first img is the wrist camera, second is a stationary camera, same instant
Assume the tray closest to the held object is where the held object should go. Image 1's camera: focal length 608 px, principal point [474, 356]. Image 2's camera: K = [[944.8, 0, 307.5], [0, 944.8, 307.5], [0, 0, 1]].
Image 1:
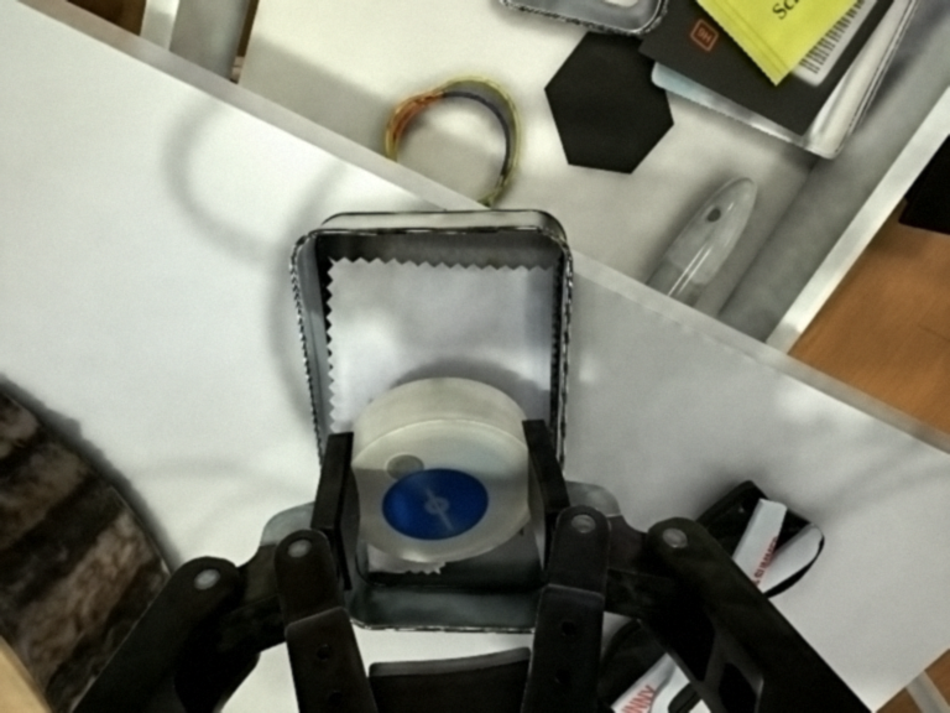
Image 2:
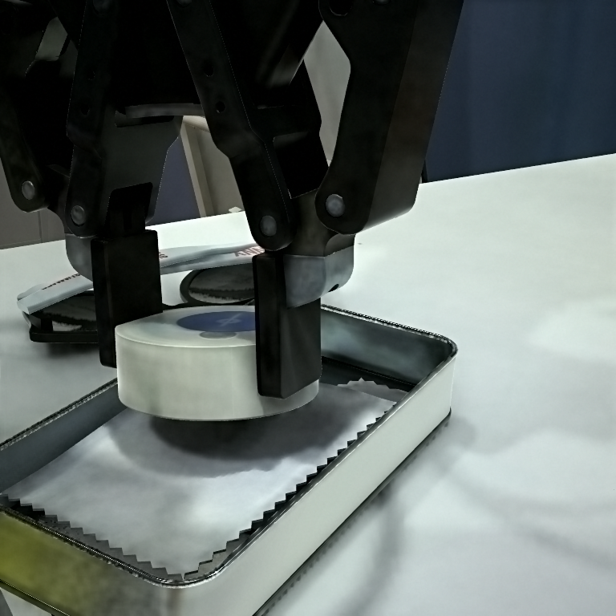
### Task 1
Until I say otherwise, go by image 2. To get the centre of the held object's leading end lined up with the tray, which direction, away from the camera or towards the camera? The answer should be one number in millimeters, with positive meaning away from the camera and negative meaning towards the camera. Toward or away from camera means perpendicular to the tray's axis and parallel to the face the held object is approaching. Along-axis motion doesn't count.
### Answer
+6.5
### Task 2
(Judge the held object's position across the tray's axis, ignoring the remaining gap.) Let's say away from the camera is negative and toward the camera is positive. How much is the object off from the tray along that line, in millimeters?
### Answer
+6.5 mm
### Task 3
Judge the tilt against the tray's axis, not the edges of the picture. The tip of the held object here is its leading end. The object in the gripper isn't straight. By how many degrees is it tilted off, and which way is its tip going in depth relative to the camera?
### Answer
12.9°, tip toward the camera
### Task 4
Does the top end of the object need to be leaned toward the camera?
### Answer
Yes
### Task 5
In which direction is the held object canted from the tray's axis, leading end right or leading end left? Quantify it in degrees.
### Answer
1.5° right
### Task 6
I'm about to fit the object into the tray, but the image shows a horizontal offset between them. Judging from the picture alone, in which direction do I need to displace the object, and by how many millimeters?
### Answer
Right, 6.3 mm.
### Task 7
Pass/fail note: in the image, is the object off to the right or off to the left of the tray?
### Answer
Off to the left
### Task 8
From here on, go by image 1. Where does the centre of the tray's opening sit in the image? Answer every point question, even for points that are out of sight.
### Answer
[439, 462]
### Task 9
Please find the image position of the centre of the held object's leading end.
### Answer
[440, 449]
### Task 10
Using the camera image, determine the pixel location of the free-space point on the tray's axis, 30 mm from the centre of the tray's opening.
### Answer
[427, 523]
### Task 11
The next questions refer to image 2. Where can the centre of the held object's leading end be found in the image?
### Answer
[219, 392]
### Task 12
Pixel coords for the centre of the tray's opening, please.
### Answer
[241, 400]
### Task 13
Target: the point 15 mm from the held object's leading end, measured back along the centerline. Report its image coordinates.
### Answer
[217, 340]
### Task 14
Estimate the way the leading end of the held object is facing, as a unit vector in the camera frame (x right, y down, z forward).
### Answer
[0.01, 0.98, 0.19]
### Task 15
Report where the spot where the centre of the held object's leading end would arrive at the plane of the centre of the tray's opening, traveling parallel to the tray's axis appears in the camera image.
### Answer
[219, 411]
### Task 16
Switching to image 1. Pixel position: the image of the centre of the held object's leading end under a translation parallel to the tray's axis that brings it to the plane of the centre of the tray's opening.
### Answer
[442, 438]
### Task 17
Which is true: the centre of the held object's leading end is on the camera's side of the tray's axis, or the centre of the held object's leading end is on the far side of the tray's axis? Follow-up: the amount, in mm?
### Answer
9.0 mm to the camera's side
